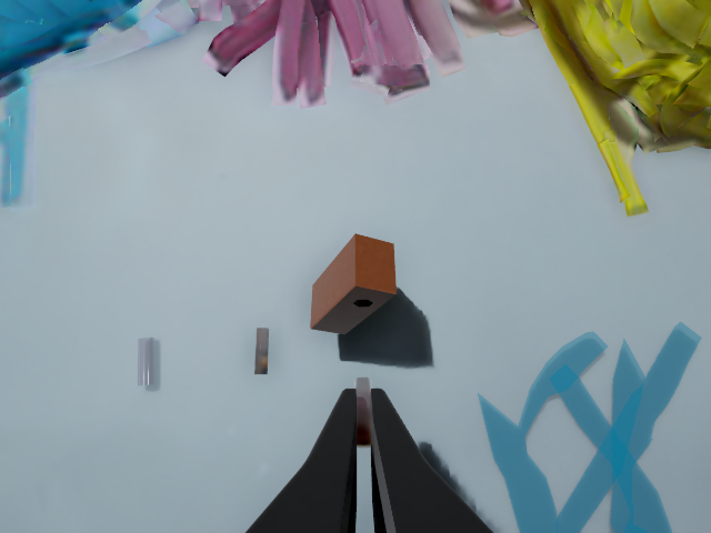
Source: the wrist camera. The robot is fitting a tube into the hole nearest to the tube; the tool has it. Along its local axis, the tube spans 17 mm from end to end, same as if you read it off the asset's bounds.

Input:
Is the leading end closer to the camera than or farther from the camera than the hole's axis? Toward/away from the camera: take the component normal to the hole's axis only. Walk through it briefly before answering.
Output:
Leading end at [362, 380], hole at [363, 303]
Gap along the axis ≈ 19.5 mm
Pushed straight in, it lands at [362, 314]
Its miss has a component of 11.1 px farther from the camera
Scale that way ≈ 1.4 px/mm
Offset = 11.1 / 1.4 = 7.9 mm
=> farther
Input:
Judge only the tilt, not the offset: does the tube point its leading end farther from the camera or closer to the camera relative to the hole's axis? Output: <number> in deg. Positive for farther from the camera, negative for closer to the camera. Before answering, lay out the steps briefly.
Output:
Leading end at [362, 380]
10 mm back along its center line: [363, 417]
If it were straight, that would be at [363, 419]
The difference has a component of 1.4 px closer to the camera
At about 0.67 px/mm, that's 1.4 / 0.67 = 2.1 mm
Its rear end leans asin(2.1 / 10) = 12° that way, so its leading end points farther from the camera
=> 12
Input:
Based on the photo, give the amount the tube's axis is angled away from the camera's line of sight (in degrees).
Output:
64
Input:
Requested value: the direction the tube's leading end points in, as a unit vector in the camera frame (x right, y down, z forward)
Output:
[0.00, -0.75, 0.66]
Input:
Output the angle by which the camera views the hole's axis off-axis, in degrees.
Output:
66
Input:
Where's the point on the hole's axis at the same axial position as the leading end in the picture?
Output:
[363, 373]
